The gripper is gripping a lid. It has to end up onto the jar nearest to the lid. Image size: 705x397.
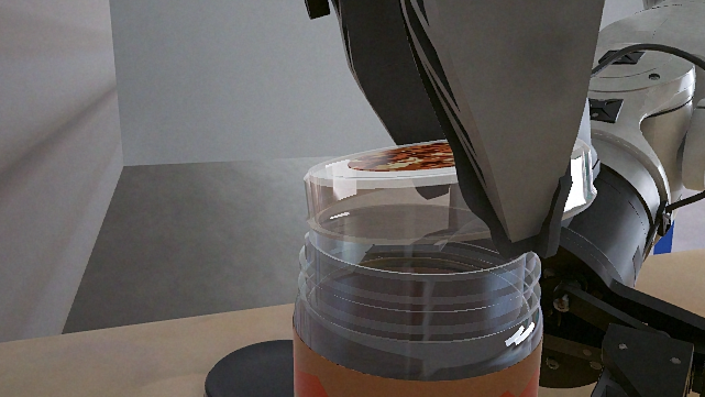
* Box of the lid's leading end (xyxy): [307, 176, 596, 245]
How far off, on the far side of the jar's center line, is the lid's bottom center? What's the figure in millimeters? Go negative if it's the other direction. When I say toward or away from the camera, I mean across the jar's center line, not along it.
-8.8
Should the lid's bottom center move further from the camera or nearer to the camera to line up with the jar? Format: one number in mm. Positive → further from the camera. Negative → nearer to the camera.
8.8
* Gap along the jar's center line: 10.2 mm
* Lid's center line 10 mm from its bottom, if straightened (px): x=449, y=162
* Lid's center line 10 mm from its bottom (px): x=442, y=162
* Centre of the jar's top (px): x=419, y=232
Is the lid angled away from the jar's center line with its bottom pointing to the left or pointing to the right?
Right
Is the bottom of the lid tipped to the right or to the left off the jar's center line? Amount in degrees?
8° right
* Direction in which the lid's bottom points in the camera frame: [0.12, 0.98, 0.17]
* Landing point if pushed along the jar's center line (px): x=445, y=245
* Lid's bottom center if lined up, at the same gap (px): x=420, y=194
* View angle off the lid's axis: 78°
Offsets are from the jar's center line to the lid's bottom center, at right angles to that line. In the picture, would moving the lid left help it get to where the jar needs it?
Yes
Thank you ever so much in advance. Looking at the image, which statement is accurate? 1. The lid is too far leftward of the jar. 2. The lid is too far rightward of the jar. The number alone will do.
2
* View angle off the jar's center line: 72°
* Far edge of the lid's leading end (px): x=446, y=180
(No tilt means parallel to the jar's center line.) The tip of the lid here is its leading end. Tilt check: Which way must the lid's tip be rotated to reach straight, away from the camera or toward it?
The tip must be rotated 3° away from the camera.
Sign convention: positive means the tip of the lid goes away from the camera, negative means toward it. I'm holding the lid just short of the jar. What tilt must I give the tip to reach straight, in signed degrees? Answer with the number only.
3
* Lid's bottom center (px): x=447, y=204
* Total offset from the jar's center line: 10.9 mm
